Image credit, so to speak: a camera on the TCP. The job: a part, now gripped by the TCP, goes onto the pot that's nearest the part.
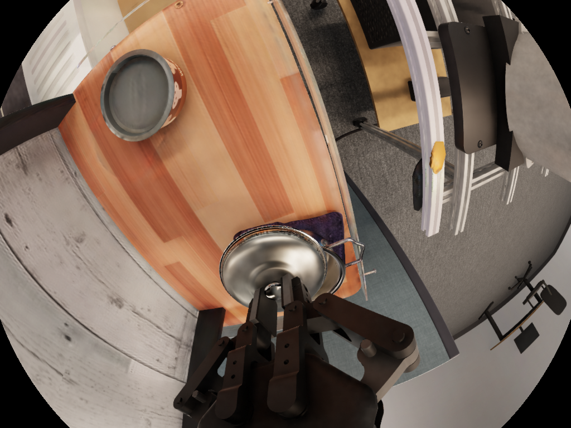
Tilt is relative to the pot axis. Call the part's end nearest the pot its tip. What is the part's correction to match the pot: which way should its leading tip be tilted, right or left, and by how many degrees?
Right, 3 degrees
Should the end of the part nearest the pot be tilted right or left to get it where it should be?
right
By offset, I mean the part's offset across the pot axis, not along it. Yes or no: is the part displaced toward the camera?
Yes
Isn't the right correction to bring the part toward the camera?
No
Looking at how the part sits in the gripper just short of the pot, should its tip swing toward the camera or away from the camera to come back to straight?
Its tip should swing 11° toward the camera.
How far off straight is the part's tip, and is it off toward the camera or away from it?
11°, away from the camera
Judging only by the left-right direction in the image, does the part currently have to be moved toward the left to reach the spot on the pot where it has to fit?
No
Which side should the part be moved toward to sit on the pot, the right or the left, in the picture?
right
